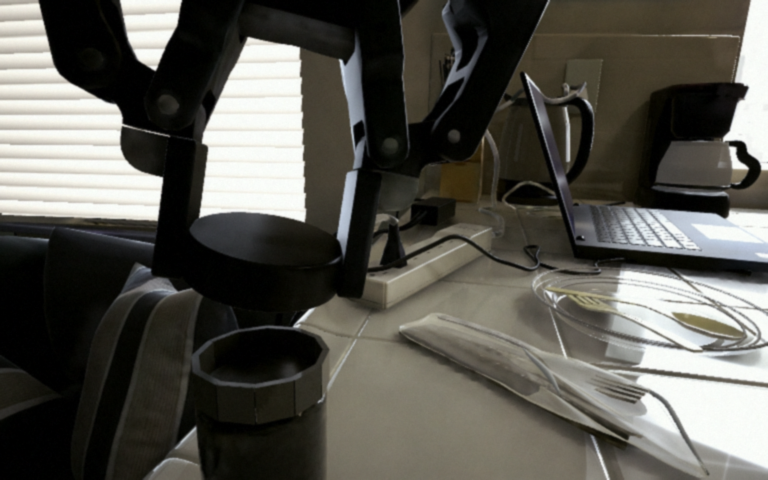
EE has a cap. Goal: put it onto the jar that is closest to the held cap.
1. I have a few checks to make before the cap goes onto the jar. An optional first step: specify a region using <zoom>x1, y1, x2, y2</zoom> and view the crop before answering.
<zoom>140, 200, 370, 430</zoom>
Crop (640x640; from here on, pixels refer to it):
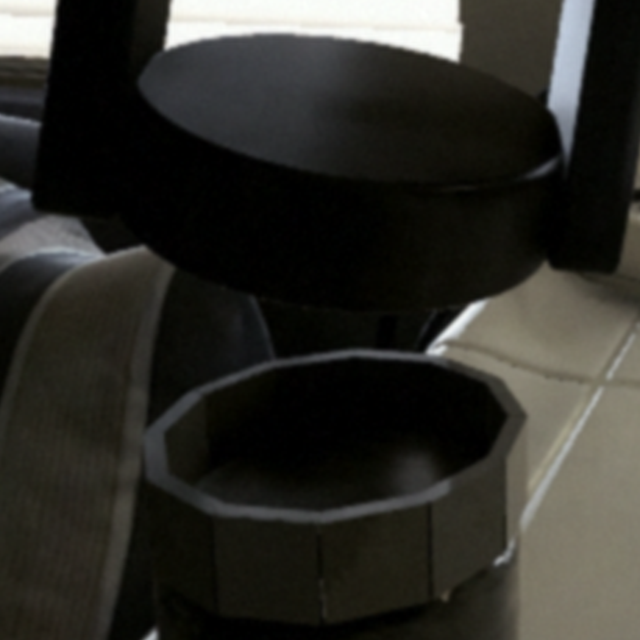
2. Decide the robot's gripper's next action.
Swing the cap's back end 10° left and 7° farther from the camera, pivoting on its leading end. Shift the cap 1 mm left and 7 mm closer to the camera. Then push it straight on.
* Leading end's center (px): [343, 212]
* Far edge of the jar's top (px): [337, 346]
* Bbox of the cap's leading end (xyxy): [116, 132, 548, 315]
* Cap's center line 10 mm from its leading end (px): [356, 126]
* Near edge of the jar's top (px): [342, 521]
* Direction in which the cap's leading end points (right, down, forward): [-0.22, 0.93, 0.30]
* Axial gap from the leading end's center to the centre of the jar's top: 21 mm
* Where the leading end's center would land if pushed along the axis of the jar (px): [350, 393]
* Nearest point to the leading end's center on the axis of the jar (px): [331, 232]
